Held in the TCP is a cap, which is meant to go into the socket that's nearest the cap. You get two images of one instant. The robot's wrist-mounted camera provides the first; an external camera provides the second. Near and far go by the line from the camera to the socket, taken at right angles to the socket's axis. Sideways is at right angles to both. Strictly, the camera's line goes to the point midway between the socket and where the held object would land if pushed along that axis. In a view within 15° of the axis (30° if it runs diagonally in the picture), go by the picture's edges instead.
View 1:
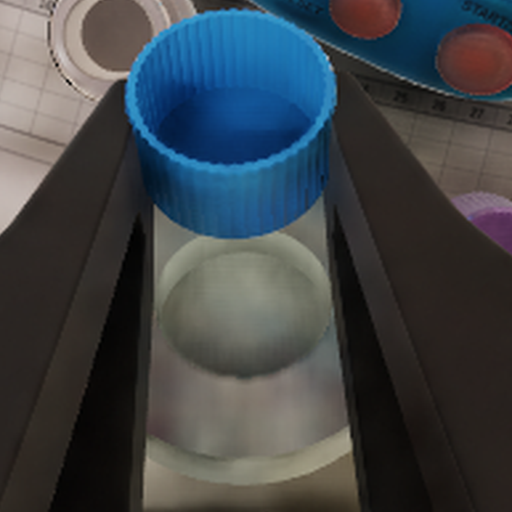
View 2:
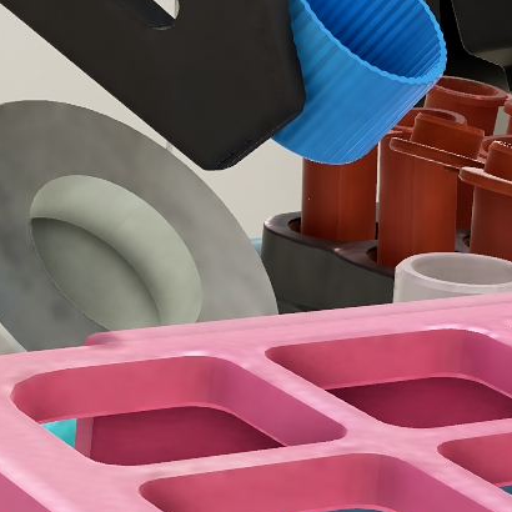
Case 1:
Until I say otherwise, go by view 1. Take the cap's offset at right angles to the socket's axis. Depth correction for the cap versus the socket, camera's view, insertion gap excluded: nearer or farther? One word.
nearer
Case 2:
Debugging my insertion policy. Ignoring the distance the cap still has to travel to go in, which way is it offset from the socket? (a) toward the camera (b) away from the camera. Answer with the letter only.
b
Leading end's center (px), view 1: [235, 161]
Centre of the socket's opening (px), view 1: [243, 299]
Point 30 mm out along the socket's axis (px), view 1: [238, 188]
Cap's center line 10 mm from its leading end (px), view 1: [232, 110]
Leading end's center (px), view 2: [290, 92]
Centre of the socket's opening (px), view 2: [117, 257]
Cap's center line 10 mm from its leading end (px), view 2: [345, 33]
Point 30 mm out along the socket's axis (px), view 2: [264, 98]
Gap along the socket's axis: 33 mm
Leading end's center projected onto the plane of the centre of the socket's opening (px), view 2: [125, 268]
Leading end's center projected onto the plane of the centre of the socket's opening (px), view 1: [241, 288]
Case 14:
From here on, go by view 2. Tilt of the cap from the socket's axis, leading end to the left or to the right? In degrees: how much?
0°
